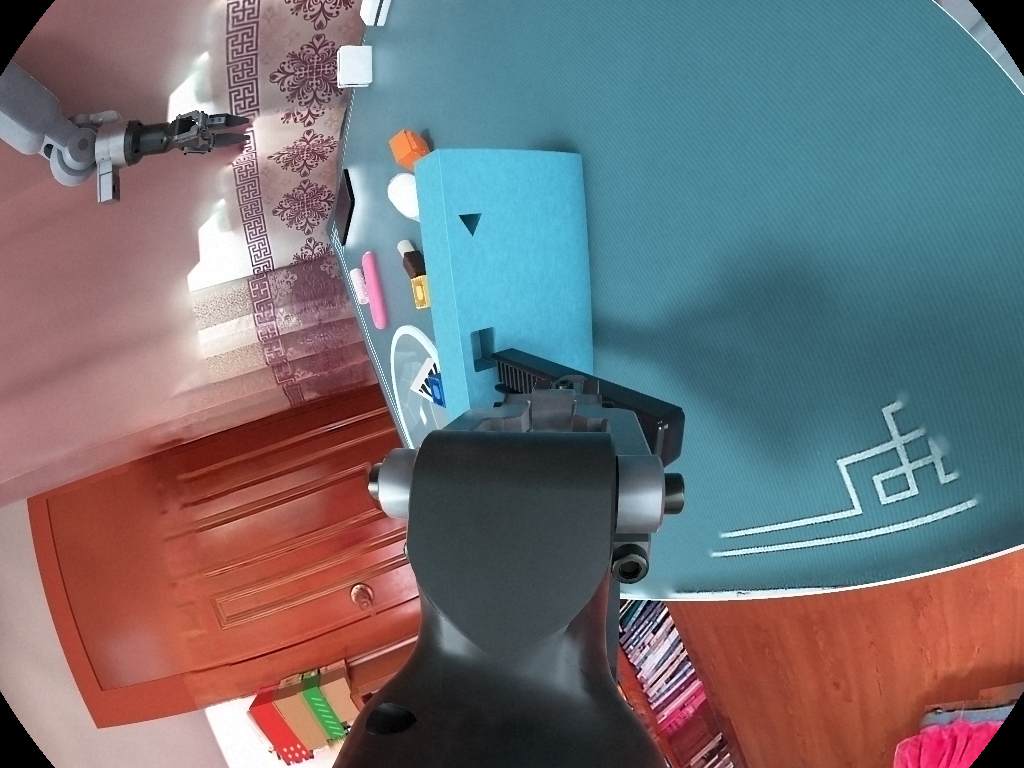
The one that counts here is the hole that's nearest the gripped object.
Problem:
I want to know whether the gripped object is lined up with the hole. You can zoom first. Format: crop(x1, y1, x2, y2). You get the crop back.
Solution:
crop(430, 300, 560, 430)
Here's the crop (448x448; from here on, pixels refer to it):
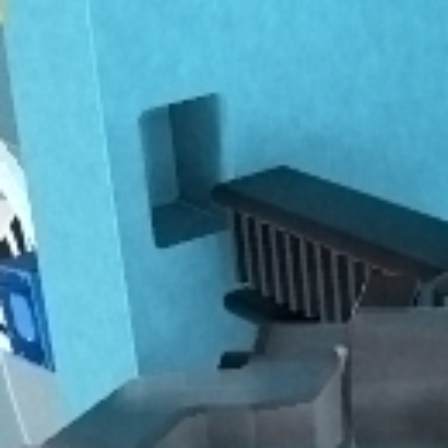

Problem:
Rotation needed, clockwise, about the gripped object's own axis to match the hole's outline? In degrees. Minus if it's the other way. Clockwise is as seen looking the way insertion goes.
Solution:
0

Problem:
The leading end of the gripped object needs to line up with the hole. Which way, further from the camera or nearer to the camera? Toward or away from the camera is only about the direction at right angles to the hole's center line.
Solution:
Nearer

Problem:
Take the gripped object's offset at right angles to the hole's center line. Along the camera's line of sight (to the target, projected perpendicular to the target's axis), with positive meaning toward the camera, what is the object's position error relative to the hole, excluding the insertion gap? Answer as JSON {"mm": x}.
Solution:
{"mm": -13.7}

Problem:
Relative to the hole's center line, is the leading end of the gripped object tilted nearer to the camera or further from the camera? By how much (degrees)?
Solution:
1° nearer

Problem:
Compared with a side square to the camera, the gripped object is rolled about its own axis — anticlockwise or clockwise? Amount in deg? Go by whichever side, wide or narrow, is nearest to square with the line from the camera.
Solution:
34° anticlockwise

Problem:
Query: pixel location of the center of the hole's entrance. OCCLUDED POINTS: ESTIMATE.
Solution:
(190,170)

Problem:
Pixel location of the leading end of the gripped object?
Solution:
(252,236)

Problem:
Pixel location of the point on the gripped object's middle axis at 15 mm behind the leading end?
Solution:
(310,261)

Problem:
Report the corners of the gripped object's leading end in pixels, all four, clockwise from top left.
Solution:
(206,183), (284,161), (295,286), (220,312)

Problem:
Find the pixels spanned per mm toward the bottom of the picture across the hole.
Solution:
6.8

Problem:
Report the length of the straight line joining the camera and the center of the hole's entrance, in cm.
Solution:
20.8 cm

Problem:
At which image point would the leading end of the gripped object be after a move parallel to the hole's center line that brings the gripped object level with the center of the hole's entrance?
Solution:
(246,234)
